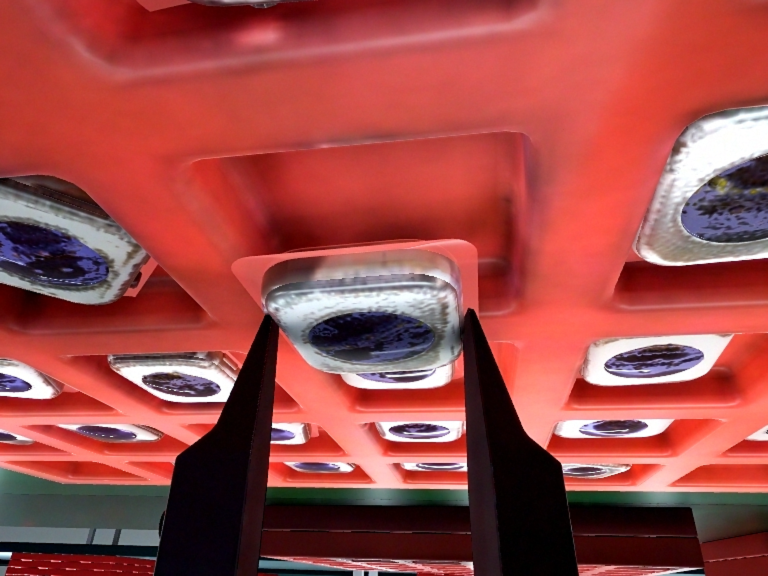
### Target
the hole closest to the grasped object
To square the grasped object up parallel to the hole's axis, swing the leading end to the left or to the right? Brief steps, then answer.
Leading end at x=372, y=297
10 mm back along its center line: x=372, y=340
If it were straight, that would be at x=370, y=340
The difference has a component of 1.6 px to the right
At about 4.84 px/mm, that's 1.6 / 4.84 = 0.3 mm
Its back end leans asin(0.3 / 10) = 2° that way, so its leading end points to the left
So: right
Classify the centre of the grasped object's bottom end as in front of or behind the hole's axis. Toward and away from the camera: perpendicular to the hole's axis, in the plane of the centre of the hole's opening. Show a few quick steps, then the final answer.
Leading end at x=372, y=297, hole at x=381, y=253
Gap along the axis ≈ 1.5 mm
Pushed straight in, it lands at x=372, y=291
Its miss has a component of 37.6 px away from the viewer
Scale that way ≈ 2.49 px/mm
Offset = 37.6 / 2.49 = 15.1 mm
So: behind
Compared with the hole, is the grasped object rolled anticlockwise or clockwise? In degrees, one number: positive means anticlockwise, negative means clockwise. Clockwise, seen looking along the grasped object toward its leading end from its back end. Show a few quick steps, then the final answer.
Across its leading end, its midline runs from x=285, y=304 to x=463, y=290
Matched to the hole, that would run from x=285, y=304 to x=463, y=290
So it's rolled about 0°
So: 0
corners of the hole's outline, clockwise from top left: x=166, y=163, x=550, y=126, x=525, y=314, x=286, y=324
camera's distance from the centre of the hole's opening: 10.4 cm
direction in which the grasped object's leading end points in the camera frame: [0.00, -0.87, 0.49]
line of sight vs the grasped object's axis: 62 degrees
